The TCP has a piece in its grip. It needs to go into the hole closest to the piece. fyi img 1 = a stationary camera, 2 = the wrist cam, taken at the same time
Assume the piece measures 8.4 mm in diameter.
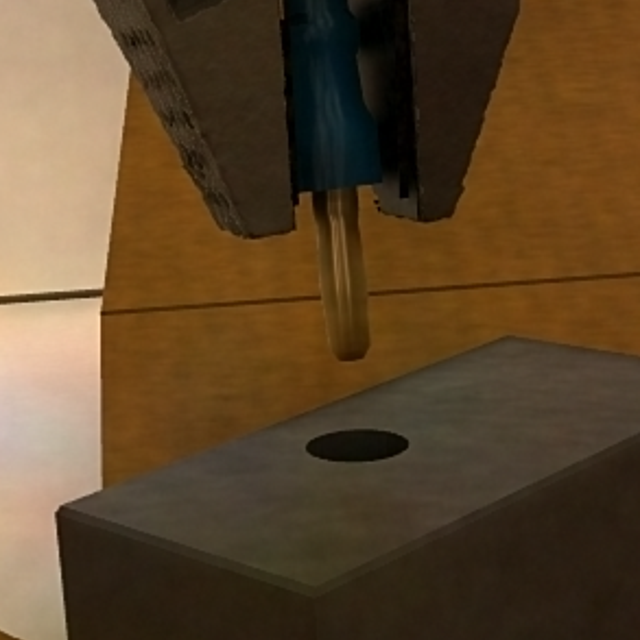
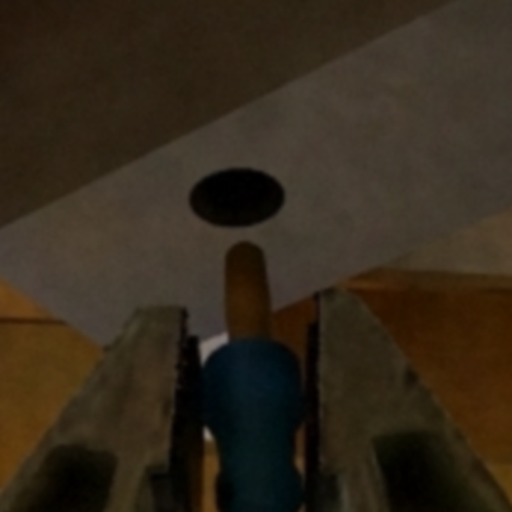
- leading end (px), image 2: [244, 248]
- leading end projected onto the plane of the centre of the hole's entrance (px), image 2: [239, 186]
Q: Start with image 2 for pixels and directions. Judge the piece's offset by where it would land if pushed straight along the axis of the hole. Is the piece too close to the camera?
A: Yes.
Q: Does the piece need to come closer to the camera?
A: No.
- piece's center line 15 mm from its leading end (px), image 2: [251, 369]
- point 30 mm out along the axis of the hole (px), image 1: [342, 103]
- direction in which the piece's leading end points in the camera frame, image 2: [-0.08, -0.72, 0.69]
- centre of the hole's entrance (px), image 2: [237, 198]
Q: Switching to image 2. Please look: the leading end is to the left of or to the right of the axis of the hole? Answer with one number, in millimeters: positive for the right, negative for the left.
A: 0
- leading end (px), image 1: [351, 361]
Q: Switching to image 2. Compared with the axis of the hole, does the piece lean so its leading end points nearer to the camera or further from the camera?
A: further
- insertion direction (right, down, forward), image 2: [-0.08, -0.83, 0.55]
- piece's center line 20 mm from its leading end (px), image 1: [328, 133]
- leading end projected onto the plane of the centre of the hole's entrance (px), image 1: [354, 438]
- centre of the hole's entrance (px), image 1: [357, 445]
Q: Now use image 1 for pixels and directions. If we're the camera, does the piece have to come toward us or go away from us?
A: toward us
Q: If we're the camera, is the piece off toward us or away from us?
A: away from us
